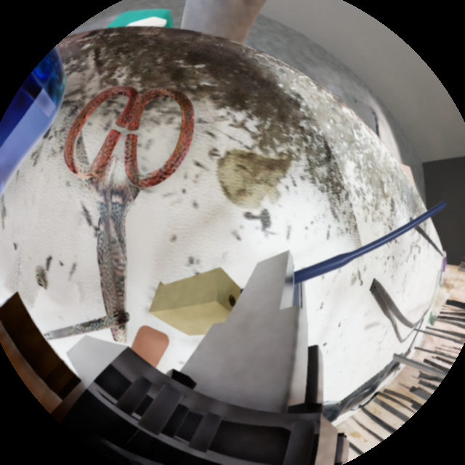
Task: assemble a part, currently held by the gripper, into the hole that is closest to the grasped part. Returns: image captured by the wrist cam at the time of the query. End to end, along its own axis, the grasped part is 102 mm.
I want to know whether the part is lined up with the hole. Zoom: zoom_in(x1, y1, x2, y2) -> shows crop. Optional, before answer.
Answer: zoom_in(190, 260, 290, 360)
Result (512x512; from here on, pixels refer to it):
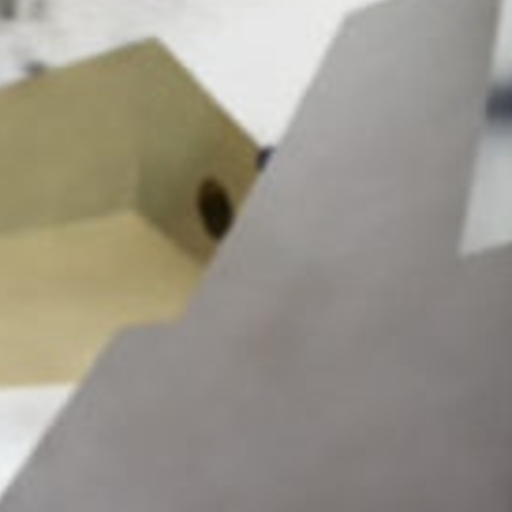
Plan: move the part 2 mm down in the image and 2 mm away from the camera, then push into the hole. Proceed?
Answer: Not yet. That move goes the wrong way. Tilt the part's rear end 7° away from the camera, pivoting on its leading end. Move the part 2 mm down in the image and 2 mm toward the camera. Then slide it straight in.
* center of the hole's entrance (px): (216, 209)
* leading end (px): (272, 172)
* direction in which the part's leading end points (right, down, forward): [-0.80, 0.39, 0.45]
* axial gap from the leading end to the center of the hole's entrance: 5 mm
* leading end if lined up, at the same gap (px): (268, 197)
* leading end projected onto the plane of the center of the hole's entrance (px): (221, 185)
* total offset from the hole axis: 3 mm
